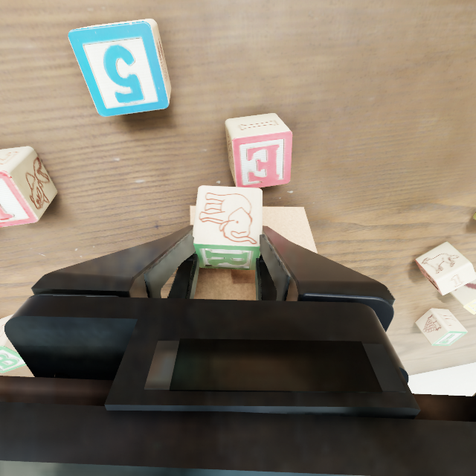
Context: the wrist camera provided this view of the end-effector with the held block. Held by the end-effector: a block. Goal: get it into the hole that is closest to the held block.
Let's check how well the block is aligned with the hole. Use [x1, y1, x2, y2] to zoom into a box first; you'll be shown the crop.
[130, 150, 310, 330]
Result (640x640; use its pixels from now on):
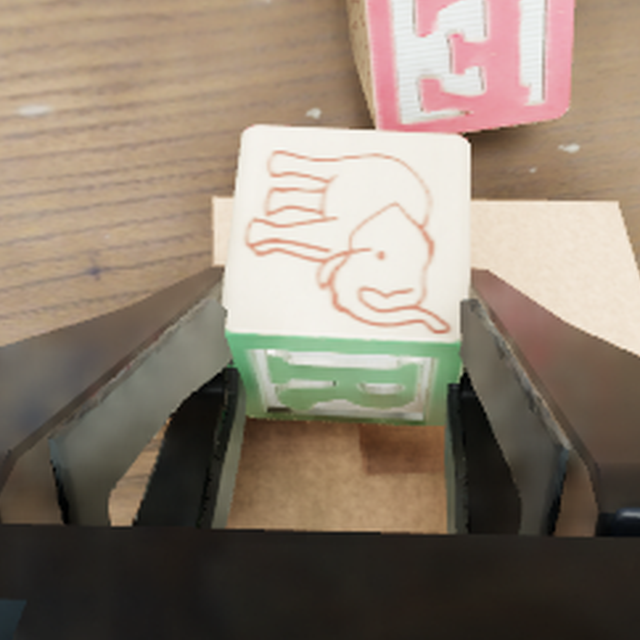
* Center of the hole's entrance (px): (449, 381)
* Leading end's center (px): (352, 329)
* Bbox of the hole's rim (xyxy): [344, 299, 561, 475]
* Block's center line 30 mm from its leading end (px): (349, 227)
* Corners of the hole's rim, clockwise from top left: (344, 301), (524, 299), (561, 467), (363, 475)
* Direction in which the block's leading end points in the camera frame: [-0.02, 0.43, 0.90]
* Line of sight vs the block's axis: 25 degrees
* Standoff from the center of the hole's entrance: 10 mm
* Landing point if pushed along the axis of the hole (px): (344, 361)
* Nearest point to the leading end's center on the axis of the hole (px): (463, 350)

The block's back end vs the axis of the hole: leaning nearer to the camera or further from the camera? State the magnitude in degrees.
Nearer, 9 degrees

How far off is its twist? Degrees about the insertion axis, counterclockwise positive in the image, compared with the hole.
-8

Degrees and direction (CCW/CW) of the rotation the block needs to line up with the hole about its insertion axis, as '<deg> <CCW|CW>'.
8 CCW

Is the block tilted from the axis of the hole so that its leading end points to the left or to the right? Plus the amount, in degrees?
Right, 5 degrees
